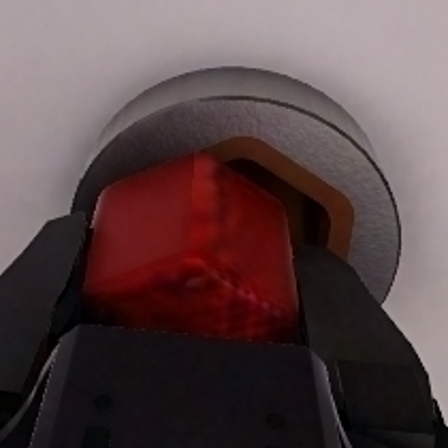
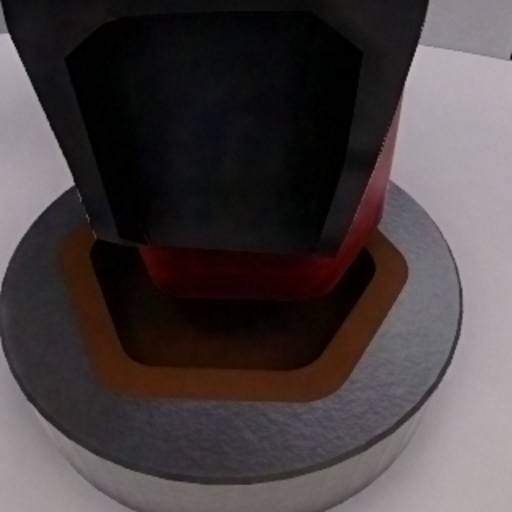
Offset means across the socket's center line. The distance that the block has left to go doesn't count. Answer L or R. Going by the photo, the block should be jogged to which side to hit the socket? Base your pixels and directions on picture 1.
R

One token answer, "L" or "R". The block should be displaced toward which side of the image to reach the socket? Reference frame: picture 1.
R

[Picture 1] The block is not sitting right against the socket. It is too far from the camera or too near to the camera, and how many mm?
Too near to the camera, by 3.1 mm.

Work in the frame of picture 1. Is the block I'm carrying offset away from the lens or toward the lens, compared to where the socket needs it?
It's offset toward the lens.
